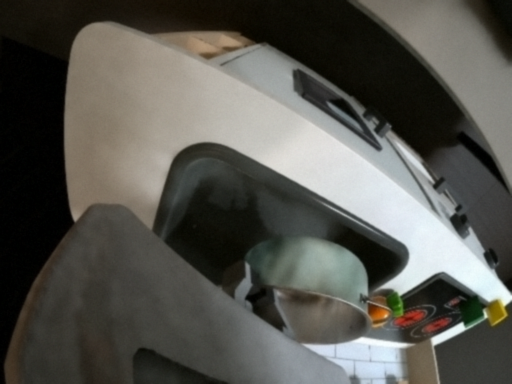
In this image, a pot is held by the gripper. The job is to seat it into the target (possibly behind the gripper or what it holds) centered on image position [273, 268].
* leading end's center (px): (305, 270)
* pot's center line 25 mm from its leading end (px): (300, 294)
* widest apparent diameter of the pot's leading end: 107 px
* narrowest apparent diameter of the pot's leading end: 58 px
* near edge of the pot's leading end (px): (309, 235)
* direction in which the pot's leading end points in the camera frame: [0.28, -0.63, 0.73]
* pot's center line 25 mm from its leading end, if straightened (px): (305, 294)
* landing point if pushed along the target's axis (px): (305, 262)
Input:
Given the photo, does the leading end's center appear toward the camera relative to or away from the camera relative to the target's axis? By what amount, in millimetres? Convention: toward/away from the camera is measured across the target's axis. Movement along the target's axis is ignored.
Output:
11 mm toward
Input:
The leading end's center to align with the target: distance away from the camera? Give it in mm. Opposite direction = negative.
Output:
+11
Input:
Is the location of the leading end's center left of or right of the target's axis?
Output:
right
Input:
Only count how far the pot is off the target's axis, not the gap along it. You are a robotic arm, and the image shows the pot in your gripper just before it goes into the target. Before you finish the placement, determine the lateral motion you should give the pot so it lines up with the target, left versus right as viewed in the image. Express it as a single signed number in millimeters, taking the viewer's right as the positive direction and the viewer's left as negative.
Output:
-29 mm
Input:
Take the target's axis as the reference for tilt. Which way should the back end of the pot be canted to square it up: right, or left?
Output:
It should be canted right.
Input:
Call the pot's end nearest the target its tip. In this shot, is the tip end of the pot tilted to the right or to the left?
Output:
It's tilted to the right.
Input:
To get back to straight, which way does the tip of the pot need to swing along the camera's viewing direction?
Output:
Away from the camera
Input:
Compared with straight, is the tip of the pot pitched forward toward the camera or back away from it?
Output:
The tip is pitched forward toward the camera.
